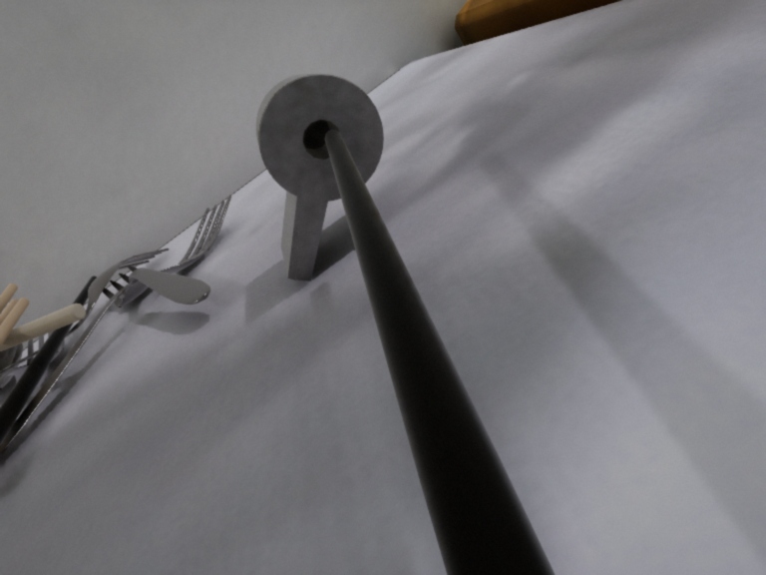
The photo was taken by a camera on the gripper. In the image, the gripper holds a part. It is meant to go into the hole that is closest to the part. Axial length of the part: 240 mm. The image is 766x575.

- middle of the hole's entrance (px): (322, 139)
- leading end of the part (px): (332, 137)
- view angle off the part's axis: 12°
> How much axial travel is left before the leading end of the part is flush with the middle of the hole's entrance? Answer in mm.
Hard to tell when looking along the axis: probably 6 to 27 mm. A side view would settle it.
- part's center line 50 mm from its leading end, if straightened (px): (363, 158)
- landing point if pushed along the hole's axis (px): (328, 134)
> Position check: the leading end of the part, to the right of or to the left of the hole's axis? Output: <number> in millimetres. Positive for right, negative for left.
2
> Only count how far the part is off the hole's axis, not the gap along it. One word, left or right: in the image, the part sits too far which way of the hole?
right
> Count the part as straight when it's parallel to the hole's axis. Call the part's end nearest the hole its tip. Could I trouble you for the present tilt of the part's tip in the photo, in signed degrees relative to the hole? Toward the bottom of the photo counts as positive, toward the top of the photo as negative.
-7°
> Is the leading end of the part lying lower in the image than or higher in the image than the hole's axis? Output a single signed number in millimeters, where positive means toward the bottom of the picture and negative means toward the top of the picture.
-1
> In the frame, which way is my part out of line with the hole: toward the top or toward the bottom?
top
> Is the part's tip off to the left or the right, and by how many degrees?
The right, 3°
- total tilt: 7°
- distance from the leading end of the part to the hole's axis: 2 mm
